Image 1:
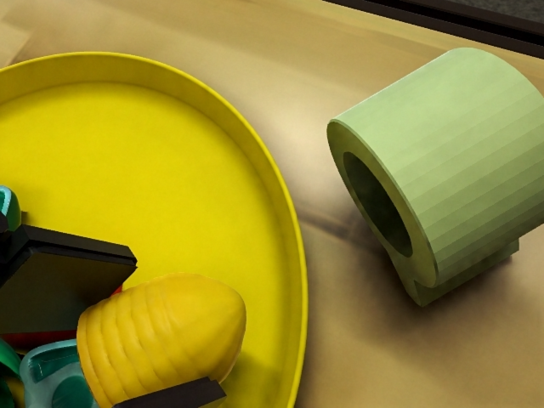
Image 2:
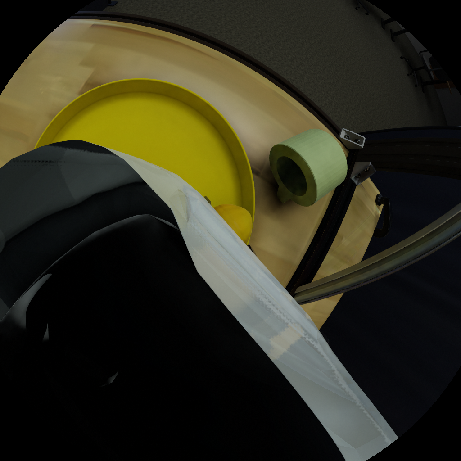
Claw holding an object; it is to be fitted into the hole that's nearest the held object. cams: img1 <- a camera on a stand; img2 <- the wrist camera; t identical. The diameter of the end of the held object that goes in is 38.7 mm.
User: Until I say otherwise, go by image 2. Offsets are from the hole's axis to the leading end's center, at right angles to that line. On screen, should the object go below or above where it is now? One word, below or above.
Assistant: above
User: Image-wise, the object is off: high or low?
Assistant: Low
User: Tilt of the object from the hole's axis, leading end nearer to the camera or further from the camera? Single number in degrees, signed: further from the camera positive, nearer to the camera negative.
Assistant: 3
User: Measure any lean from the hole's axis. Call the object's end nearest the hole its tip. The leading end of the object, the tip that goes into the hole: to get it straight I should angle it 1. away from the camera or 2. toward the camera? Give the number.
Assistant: 2
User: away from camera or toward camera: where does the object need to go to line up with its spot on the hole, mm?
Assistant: away from camera, 3.7 mm
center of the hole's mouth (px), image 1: (375, 204)
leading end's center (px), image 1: (241, 299)
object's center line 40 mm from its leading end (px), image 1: (124, 366)
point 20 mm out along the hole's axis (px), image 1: (322, 235)
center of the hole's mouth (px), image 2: (290, 176)
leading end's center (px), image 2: (249, 213)
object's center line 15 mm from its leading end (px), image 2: (233, 224)
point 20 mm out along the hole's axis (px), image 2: (273, 187)
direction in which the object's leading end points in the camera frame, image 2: [0.82, -0.55, 0.15]
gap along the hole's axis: 51.4 mm
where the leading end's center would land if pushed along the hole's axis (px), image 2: (297, 182)
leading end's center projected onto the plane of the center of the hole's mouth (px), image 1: (387, 213)
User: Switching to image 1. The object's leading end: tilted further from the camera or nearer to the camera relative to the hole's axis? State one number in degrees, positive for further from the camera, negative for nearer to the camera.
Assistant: 3
